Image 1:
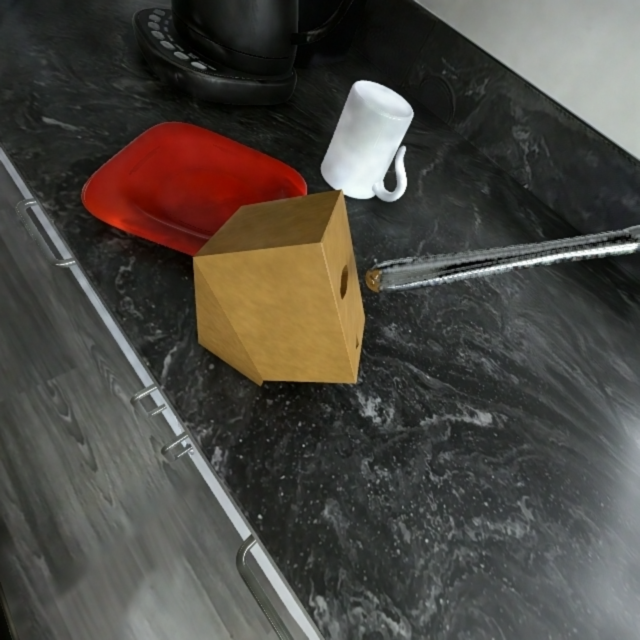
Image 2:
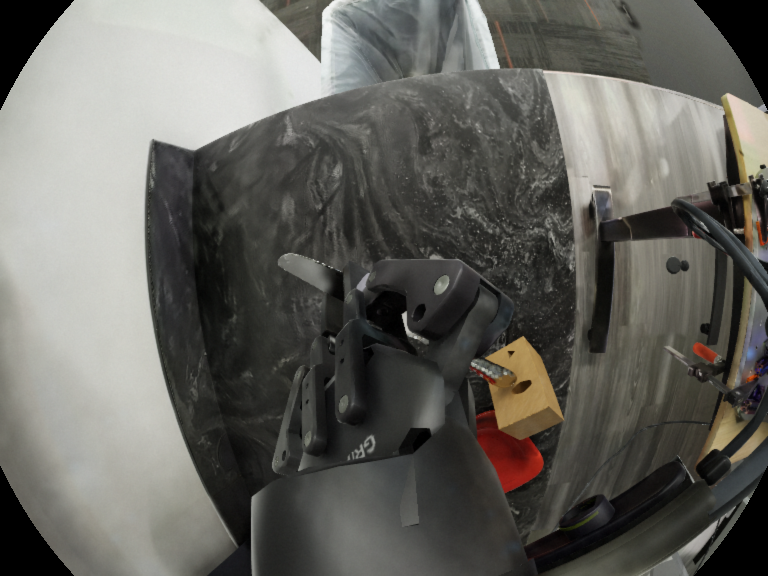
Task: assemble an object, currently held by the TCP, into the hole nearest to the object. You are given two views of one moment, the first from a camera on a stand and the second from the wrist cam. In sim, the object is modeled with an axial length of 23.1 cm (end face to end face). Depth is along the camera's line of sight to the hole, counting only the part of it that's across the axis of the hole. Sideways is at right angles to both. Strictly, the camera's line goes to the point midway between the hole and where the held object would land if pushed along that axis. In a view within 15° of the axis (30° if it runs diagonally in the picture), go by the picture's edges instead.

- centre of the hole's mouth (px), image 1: (344, 281)
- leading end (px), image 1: (365, 279)
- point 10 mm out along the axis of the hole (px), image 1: (365, 279)
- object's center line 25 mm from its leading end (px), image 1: (418, 271)
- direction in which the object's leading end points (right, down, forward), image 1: [-0.97, 0.12, 0.23]
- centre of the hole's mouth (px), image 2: (521, 387)
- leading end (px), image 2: (511, 383)
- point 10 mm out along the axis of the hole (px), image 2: (517, 383)
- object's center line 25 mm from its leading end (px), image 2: (498, 375)
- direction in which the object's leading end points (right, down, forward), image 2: [0.78, 0.49, 0.39]
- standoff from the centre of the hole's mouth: 9.3 mm
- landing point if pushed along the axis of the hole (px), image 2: (515, 386)
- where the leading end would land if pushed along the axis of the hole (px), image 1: (347, 281)
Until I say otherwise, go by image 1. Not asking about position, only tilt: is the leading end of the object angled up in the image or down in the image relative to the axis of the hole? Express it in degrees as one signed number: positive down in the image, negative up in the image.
5
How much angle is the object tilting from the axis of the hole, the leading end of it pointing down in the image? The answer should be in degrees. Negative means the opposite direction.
5
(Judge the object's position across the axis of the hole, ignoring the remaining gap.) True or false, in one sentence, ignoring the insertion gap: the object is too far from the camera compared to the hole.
True, it is too far from the camera.
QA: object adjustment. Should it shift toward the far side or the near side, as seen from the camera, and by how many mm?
Near side, 6.7 mm
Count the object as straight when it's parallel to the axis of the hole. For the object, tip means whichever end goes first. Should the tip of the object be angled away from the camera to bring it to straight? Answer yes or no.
yes
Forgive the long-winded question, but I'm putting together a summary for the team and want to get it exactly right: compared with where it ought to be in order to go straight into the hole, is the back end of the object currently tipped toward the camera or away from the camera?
Away
